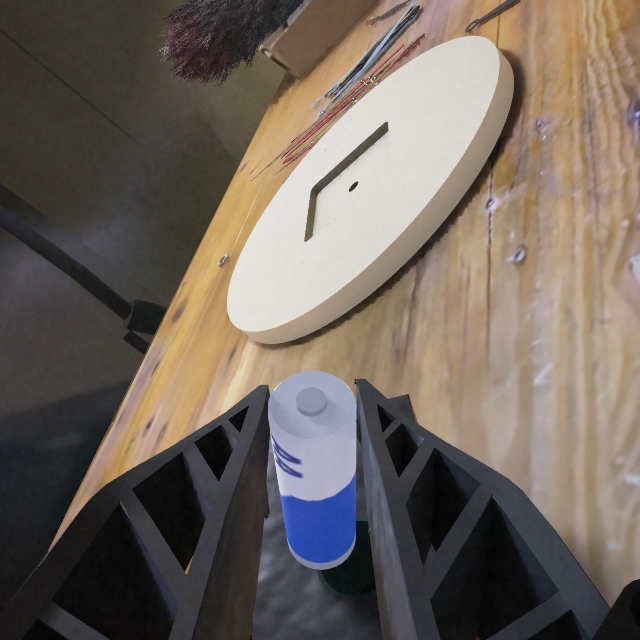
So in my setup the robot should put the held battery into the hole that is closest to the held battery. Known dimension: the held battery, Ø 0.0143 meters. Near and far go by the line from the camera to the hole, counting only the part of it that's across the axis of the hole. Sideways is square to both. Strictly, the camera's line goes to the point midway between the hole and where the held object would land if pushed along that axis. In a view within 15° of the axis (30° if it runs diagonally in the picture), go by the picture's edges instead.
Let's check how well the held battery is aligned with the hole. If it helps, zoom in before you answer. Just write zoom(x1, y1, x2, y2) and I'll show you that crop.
zoom(130, 280, 490, 640)
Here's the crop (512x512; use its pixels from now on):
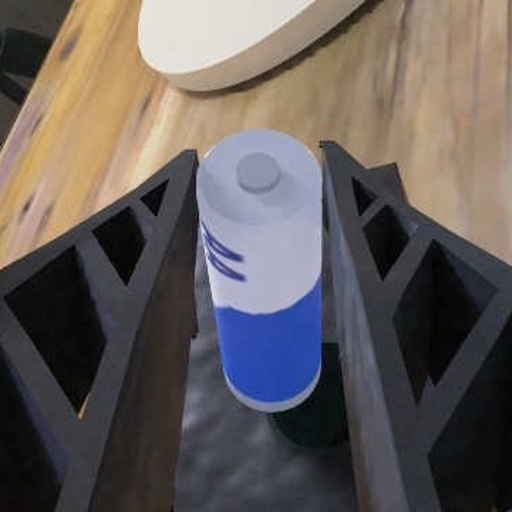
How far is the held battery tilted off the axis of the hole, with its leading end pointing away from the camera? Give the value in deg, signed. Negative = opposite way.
8
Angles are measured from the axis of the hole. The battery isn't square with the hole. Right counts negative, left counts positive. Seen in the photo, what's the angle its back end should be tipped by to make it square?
12°
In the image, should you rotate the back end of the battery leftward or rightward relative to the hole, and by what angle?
Leftward, 12°
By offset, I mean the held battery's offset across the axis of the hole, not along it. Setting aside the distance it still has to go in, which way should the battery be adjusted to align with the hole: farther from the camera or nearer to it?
Nearer
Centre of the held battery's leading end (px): [272, 367]
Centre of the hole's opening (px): [322, 393]
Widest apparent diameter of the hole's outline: 111 px
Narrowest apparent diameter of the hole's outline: 101 px
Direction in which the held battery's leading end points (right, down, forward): [0.04, 0.67, 0.74]
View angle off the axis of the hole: 28°
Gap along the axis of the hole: 2 mm
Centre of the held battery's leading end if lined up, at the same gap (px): [318, 387]
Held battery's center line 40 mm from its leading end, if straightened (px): [179, 222]
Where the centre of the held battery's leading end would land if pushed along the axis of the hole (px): [276, 373]
